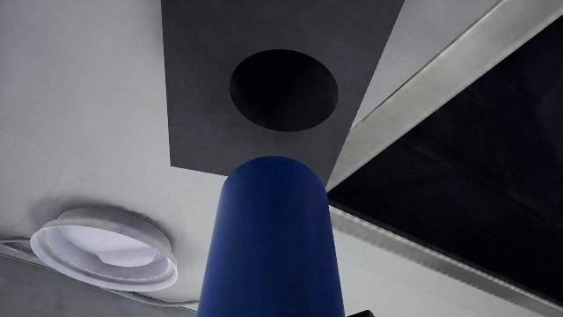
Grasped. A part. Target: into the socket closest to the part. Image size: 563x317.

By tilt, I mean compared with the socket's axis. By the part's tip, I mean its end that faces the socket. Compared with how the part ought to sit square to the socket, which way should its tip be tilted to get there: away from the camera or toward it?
Toward it

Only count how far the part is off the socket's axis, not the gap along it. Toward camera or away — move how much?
17.9 mm toward the camera.

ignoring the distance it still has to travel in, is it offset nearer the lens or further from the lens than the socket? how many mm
further from the lens, 17.9 mm

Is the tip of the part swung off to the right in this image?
No.

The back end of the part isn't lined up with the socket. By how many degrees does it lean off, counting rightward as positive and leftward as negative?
+3.7°

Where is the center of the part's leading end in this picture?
(273, 201)

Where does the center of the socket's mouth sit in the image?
(283, 94)

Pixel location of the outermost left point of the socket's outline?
(228, 86)

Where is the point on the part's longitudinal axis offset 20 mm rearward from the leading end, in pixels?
(272, 251)

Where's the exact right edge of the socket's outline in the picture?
(337, 102)

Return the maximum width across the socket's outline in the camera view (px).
109 px

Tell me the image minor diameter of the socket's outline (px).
82 px

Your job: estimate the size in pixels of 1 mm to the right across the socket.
3.6

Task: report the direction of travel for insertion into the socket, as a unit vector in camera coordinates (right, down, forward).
[0.10, -0.77, 0.62]

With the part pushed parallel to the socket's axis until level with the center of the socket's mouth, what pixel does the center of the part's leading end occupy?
(282, 137)
